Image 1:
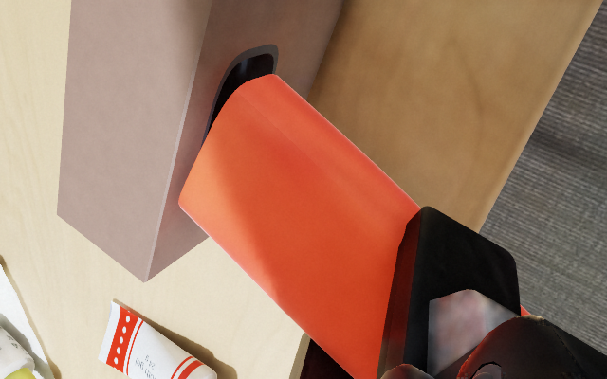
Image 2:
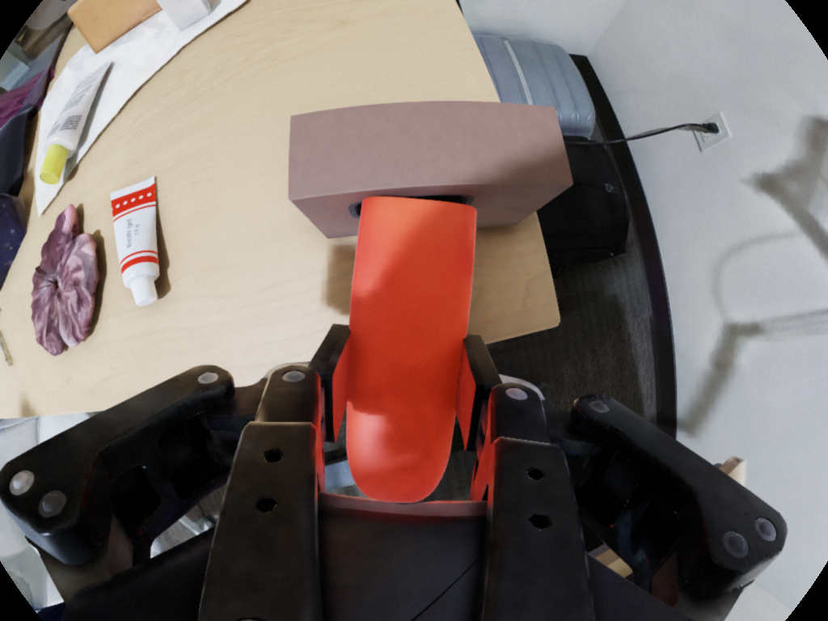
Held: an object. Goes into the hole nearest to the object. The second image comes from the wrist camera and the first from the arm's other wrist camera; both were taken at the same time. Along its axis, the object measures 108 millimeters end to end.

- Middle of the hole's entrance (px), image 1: (232, 132)
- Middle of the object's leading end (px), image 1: (225, 143)
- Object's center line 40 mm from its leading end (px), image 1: (348, 260)
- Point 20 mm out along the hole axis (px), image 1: (296, 173)
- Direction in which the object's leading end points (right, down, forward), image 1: [-0.72, -0.67, 0.17]
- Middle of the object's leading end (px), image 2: (419, 208)
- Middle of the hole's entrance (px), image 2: (411, 206)
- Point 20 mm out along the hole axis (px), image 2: (415, 256)
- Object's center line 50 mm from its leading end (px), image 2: (406, 347)
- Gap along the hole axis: 0.0035 m
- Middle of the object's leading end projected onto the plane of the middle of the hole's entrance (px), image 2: (418, 199)
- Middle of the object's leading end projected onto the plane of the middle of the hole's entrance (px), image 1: (213, 135)
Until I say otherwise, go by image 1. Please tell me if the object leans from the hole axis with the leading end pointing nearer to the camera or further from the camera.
Nearer
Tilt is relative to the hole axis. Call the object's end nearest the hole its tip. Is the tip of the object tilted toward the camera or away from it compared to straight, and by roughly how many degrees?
Toward the camera, 4°
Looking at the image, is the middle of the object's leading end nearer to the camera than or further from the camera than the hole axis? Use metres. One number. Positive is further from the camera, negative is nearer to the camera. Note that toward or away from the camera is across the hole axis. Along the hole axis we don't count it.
-0.0083
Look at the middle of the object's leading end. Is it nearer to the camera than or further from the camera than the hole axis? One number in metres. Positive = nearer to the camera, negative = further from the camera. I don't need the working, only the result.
0.0083
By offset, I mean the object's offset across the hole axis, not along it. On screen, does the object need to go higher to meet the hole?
Yes
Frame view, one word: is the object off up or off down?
down
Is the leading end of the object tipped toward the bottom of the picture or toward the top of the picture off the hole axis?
Up
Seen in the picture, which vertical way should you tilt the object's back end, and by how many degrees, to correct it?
Up, 10°
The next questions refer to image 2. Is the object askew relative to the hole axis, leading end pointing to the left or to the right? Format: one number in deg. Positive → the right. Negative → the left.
10
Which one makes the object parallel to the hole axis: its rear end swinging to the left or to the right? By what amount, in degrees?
Right, 10 deg
